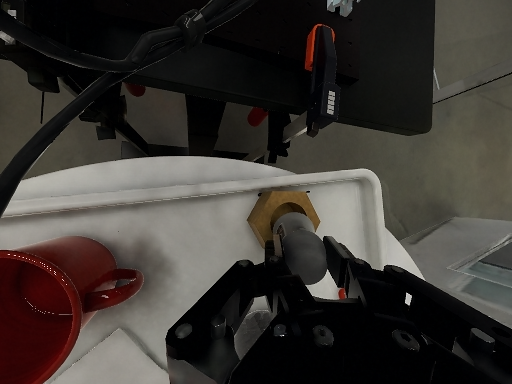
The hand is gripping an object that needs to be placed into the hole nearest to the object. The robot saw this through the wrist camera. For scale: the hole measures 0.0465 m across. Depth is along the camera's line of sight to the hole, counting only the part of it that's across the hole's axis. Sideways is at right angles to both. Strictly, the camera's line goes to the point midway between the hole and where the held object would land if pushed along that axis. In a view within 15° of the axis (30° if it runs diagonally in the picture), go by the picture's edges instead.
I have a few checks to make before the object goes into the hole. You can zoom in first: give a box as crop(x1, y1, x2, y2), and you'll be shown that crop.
crop(230, 150, 390, 310)
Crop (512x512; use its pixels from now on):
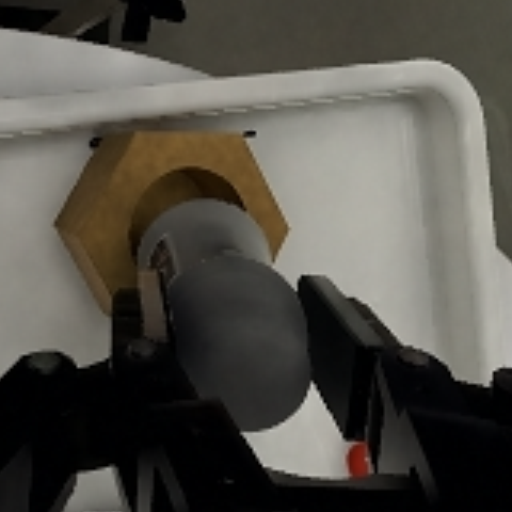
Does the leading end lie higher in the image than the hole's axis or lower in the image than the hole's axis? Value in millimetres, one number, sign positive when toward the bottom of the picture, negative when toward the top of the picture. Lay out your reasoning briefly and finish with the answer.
Leading end at x=202, y=261, hole at x=190, y=233
Gap along the axis ≈ 9.6 mm
Pushed straight in, it lands at x=189, y=256
Its miss has a component of 22.5 px toward the bottom of the picture
Scale that way ≈ 2.87 px/mm
Offset = 22.5 / 2.87 = 7.8 mm
Answer: 7.8
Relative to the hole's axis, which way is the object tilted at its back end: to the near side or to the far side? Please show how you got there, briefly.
Leading end at x=202, y=261
50 mm back along its center line: x=232, y=336
If it were straight, that would be at x=295, y=297
The difference has a component of 40.3 px to the near side
At about 3.37 px/mm, that's 40.3 / 3.37 = 12.0 mm
Its back end leans asin(12.0 / 50) = 14° that way, so its leading end points to the far side
Answer: near side
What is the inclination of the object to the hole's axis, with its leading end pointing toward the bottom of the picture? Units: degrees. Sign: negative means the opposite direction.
-17
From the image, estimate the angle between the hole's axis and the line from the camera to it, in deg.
28
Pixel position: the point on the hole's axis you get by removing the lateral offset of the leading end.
x=204, y=237
